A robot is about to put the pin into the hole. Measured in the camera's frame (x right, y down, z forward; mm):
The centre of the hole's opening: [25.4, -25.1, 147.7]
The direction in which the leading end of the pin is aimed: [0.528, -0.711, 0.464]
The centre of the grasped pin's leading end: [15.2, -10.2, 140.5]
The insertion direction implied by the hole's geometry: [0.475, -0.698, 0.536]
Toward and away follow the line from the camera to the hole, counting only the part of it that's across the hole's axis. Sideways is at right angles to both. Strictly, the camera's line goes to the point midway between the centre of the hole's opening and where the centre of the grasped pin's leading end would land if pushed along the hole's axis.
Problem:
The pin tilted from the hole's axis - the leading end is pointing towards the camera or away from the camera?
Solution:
Towards

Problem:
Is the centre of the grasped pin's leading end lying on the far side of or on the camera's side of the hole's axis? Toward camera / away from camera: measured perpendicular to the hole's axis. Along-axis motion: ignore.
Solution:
Far side

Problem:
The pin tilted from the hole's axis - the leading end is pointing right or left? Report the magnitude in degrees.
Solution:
2° right
